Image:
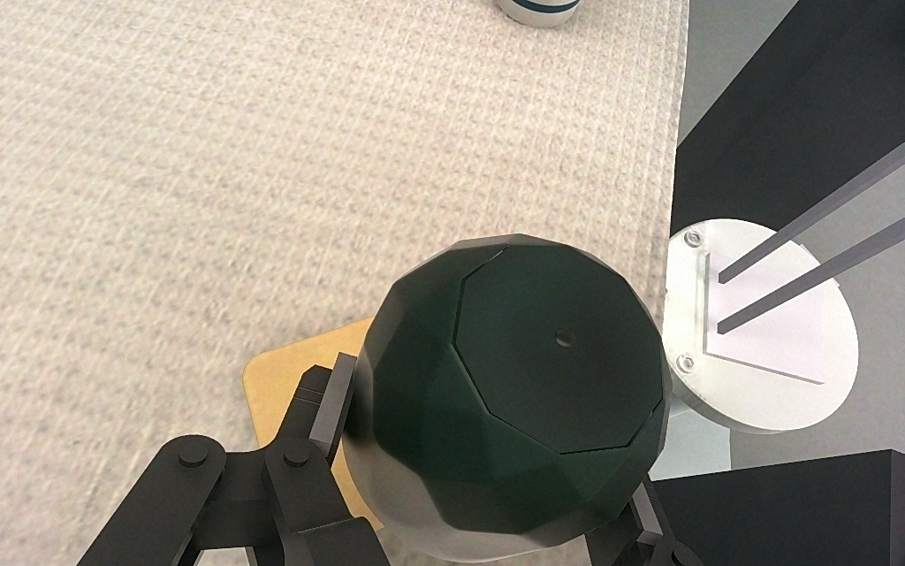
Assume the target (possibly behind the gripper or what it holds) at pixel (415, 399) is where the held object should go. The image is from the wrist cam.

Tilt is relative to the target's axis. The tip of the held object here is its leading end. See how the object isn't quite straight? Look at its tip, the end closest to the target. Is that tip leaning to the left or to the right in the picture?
Left
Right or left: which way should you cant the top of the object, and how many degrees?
Left, 7.5 degrees
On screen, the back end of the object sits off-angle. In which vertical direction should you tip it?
Down
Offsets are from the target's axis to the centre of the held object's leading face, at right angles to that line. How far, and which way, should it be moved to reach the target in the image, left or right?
13.6 mm left
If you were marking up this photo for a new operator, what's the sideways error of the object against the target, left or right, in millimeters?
Right, 13.6 mm
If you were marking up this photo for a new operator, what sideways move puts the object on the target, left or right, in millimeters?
Left, 13.6 mm
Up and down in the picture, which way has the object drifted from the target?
Down
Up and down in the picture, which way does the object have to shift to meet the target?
Up
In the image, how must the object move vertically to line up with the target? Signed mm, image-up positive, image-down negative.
+13.6 mm
